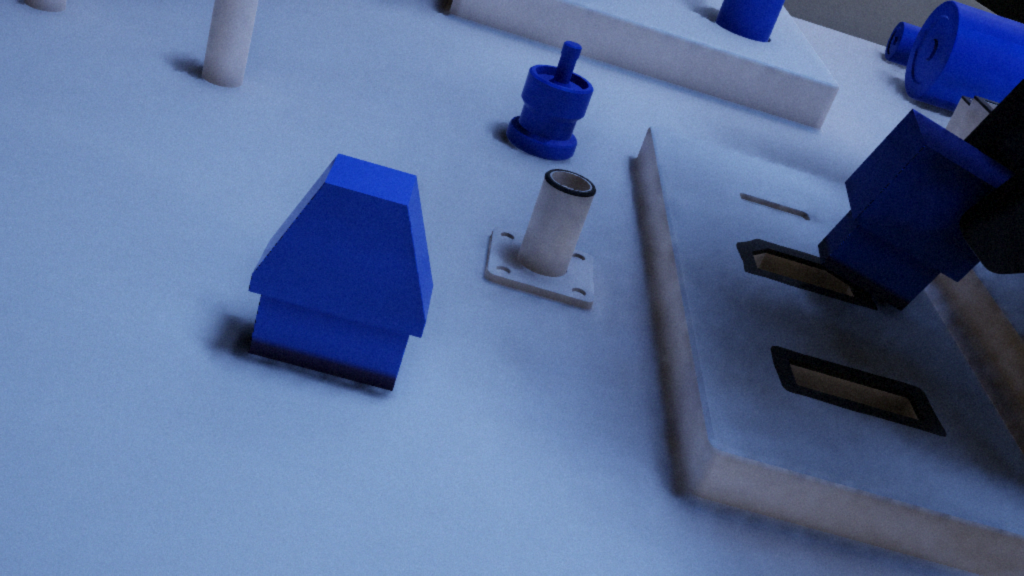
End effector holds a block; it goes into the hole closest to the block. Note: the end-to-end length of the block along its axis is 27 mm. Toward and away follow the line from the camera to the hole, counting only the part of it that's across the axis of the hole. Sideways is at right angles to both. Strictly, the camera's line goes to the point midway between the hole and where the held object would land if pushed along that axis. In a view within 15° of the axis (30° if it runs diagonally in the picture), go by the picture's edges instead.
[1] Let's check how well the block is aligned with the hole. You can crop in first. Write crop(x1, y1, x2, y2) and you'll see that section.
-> crop(640, 40, 1020, 420)
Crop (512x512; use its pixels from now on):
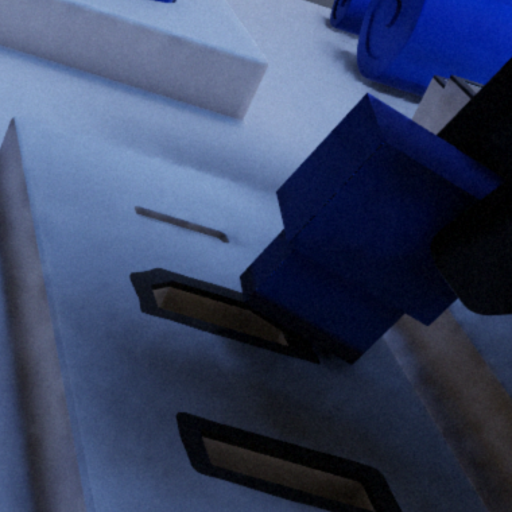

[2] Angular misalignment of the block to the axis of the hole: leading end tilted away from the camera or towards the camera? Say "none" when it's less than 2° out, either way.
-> away

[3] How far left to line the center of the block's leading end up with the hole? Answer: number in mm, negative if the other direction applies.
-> 9

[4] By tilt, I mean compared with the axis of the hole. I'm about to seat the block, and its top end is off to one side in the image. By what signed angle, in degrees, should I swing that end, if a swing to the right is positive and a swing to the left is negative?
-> -16°

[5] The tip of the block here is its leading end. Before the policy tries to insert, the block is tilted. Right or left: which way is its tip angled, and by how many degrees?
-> Left, 16 degrees

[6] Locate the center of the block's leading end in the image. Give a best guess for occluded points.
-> [294, 316]

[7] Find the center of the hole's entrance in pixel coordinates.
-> [220, 310]

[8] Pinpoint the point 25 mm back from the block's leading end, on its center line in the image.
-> [436, 170]

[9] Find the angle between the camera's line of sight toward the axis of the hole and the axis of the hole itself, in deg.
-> 69°

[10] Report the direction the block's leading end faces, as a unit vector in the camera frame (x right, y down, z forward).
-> [-0.49, 0.67, 0.56]

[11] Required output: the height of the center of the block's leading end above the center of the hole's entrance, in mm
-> 3 mm

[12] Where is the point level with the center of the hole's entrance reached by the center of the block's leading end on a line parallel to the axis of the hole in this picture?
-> [284, 336]
